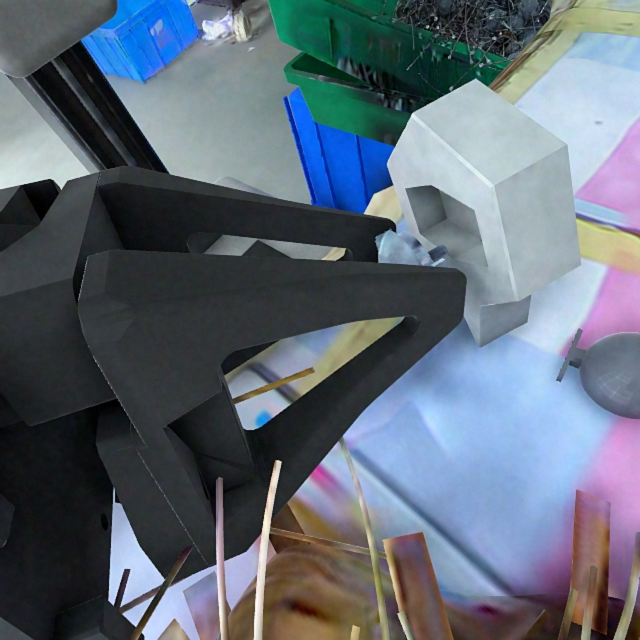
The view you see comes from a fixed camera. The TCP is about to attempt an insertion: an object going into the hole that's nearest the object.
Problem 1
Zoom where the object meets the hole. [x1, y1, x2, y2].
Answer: [350, 110, 570, 330]
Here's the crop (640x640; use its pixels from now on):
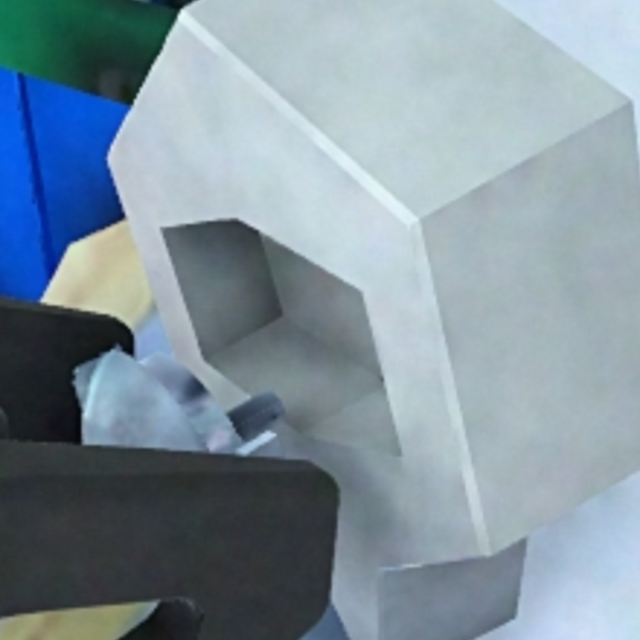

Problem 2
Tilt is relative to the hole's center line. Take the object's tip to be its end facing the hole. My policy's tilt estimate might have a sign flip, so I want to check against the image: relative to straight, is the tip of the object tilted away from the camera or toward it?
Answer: The tip is tilted toward the camera.

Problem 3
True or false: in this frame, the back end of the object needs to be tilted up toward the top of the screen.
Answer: True

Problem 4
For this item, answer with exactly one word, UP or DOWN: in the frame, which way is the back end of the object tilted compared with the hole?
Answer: DOWN

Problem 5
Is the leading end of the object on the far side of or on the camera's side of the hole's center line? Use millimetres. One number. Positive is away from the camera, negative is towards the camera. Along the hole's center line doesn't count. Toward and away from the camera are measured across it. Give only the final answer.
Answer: 2.2

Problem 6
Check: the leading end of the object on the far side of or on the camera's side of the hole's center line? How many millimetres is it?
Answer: far side, 2.2 mm

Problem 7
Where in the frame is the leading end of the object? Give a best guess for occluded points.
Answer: x=275, y=405

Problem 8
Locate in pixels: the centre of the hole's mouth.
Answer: x=269, y=331

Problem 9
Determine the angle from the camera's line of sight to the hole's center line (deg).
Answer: 67°

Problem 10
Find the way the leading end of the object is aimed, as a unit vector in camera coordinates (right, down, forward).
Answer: [0.85, -0.52, 0.01]

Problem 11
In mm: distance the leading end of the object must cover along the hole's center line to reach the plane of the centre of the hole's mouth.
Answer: 2.0 mm

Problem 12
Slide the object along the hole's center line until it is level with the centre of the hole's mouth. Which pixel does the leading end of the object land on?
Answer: x=293, y=394

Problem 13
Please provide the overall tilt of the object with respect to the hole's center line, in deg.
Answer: 3°
